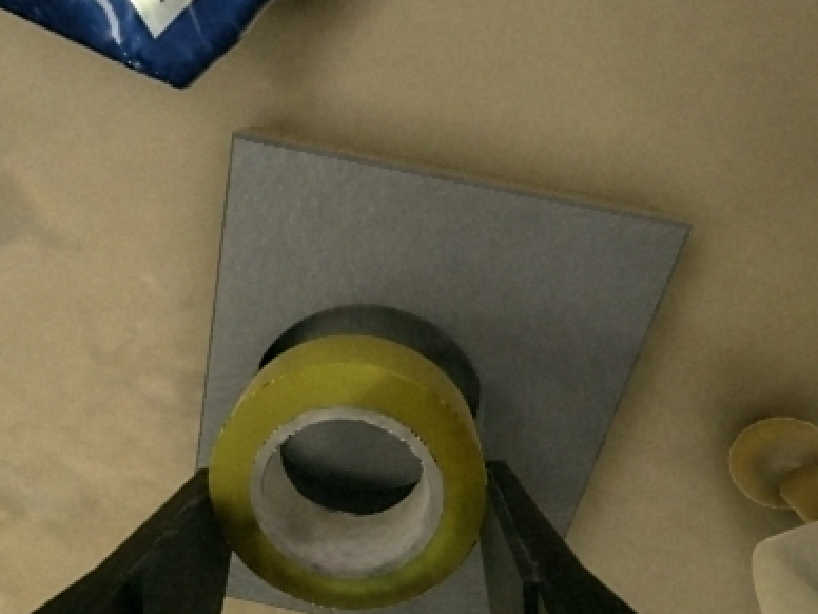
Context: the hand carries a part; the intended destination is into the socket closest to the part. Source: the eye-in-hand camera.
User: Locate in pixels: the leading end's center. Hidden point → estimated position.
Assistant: [352, 452]

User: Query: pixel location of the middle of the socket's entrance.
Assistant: [364, 416]

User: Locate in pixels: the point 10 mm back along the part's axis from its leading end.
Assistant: [348, 477]

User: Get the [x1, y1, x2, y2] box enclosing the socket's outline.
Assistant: [248, 304, 484, 514]

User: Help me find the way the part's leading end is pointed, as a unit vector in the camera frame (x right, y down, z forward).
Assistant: [0.10, -0.33, 0.94]

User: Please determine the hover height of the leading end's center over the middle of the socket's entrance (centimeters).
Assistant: 1.94

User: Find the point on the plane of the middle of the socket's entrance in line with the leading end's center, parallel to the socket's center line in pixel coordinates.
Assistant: [358, 407]

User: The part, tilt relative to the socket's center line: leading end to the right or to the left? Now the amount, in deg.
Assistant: 1° right

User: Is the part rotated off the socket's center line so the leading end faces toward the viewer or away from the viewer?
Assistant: away

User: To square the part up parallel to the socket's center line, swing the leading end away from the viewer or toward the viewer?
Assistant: toward

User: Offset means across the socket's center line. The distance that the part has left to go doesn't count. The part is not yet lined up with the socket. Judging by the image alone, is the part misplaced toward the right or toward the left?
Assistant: Toward the left

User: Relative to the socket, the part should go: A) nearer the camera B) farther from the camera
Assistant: B
